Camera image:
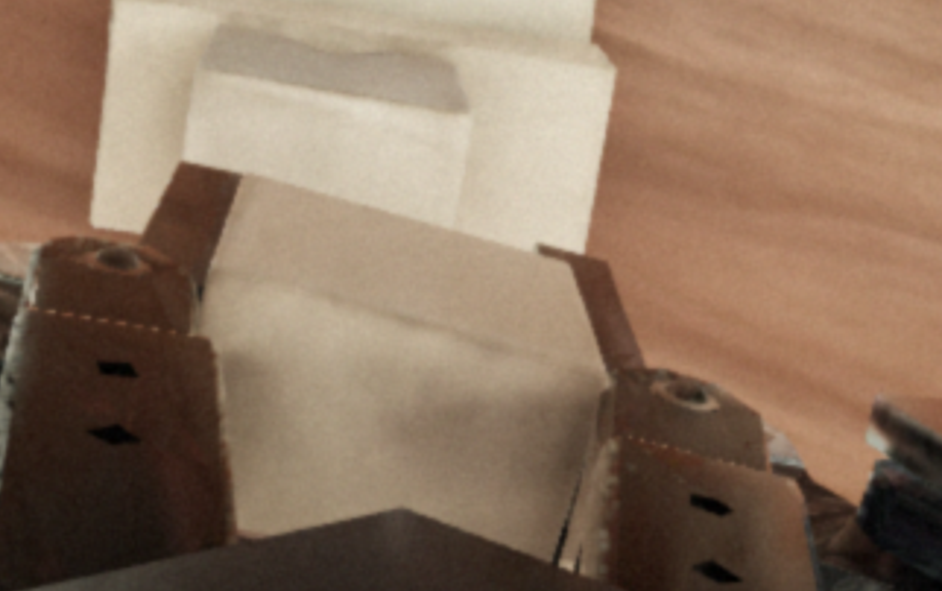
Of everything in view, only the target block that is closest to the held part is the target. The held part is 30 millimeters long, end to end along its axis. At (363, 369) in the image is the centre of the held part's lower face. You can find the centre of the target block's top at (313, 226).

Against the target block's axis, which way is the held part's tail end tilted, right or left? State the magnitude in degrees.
left, 1°
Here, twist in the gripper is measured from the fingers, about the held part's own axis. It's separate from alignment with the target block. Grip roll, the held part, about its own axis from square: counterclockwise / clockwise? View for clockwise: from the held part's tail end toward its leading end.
clockwise
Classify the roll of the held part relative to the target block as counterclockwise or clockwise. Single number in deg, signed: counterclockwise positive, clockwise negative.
-6
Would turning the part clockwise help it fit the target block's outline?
No.
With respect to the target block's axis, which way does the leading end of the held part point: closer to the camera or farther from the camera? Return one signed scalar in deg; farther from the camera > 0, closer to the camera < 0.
1
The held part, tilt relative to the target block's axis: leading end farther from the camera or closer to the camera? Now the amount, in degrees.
farther, 1°
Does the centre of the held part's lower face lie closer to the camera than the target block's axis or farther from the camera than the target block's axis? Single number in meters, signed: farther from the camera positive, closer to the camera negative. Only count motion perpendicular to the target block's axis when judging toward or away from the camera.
0.0031
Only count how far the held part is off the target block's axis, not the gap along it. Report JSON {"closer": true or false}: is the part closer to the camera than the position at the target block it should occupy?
{"closer": false}
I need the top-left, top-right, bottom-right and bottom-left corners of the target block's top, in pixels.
(194, 66), (477, 113), (427, 380), (152, 336)
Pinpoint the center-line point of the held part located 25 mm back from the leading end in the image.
(358, 481)
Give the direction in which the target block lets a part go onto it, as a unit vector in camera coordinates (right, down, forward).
[-0.02, -0.22, 0.98]
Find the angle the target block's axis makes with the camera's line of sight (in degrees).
16°
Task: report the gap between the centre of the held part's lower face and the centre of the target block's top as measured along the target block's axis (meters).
0.0349 m
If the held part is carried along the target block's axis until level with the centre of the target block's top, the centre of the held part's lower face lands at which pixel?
(360, 255)
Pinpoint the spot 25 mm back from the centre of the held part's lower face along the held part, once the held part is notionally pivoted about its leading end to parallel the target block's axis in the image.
(366, 487)
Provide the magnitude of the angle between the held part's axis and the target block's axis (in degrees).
2°
